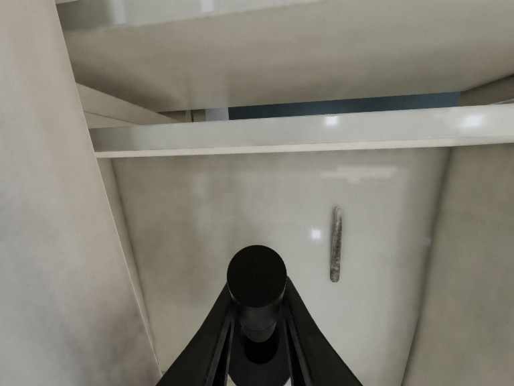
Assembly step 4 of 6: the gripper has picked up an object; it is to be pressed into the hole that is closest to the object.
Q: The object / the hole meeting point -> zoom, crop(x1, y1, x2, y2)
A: crop(170, 226, 330, 386)
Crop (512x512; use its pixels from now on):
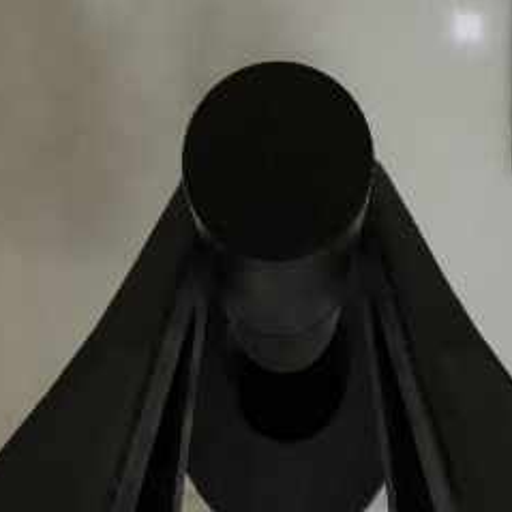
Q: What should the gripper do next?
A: Tilt the object's back end 2° toward the top of the picture, pivoting on its leading end. Move the object 8 mm toward the bottom of the picture. Then guide it straight in.
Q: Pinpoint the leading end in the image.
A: [283, 297]
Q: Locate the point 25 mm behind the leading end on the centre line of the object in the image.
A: [282, 262]
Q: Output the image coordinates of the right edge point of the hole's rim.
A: [350, 348]
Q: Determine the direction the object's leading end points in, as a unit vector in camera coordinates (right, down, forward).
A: [0.02, 0.77, 0.63]
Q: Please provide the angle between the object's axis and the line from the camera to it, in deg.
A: 12°
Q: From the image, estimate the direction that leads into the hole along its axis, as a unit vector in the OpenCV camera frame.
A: [0.03, 0.80, 0.60]
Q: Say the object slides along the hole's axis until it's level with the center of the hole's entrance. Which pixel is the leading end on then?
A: [284, 303]
